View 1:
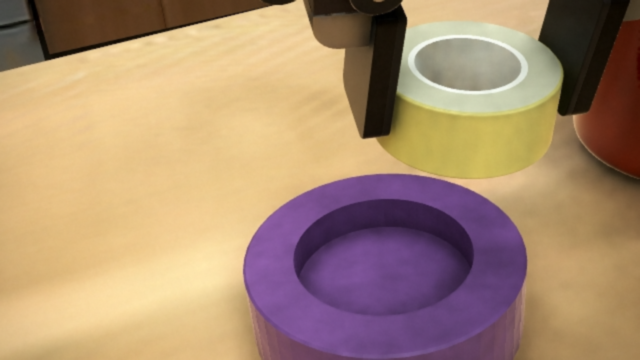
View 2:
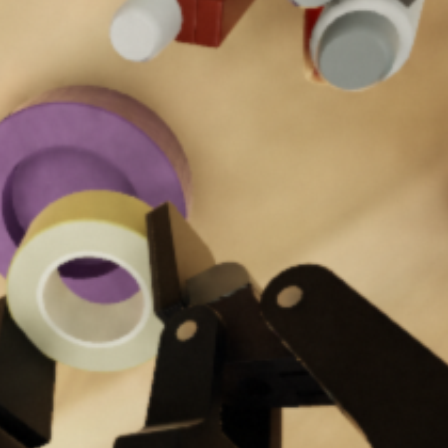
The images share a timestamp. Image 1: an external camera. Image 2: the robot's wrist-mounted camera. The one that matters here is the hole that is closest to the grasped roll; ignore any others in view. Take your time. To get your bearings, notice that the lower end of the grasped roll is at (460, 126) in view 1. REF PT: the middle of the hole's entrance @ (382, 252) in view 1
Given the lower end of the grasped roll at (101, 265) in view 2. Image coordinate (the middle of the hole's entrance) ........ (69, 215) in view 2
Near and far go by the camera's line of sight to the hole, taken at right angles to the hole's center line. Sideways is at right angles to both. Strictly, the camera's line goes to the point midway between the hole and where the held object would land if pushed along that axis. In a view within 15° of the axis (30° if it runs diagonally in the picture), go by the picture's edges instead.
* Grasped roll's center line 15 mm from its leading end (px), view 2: (94, 294)
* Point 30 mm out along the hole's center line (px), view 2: (43, 256)
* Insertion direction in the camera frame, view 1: [0.09, 0.82, 0.57]
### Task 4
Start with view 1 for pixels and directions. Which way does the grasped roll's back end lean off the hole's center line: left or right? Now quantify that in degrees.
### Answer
Right, 5 deg
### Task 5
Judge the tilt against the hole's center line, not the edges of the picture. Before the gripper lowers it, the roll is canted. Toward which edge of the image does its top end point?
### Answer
Right
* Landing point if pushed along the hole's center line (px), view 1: (460, 253)
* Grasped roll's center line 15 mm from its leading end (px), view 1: (466, 74)
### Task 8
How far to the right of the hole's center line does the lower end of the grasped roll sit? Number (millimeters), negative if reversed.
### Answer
21.6
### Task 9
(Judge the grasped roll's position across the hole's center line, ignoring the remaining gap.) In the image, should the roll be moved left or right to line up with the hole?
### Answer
Left
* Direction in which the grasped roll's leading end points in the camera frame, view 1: [0.01, 0.80, 0.61]
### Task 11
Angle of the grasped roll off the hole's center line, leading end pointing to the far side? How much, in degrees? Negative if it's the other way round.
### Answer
2
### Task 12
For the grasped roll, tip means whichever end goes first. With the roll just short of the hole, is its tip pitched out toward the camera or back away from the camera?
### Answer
Back away from the camera
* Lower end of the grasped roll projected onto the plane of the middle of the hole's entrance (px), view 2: (129, 204)
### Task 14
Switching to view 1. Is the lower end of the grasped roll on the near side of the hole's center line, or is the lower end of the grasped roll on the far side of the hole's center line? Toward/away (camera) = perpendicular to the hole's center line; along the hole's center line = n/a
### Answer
Near side
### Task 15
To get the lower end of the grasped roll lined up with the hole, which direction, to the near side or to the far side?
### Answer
Far side
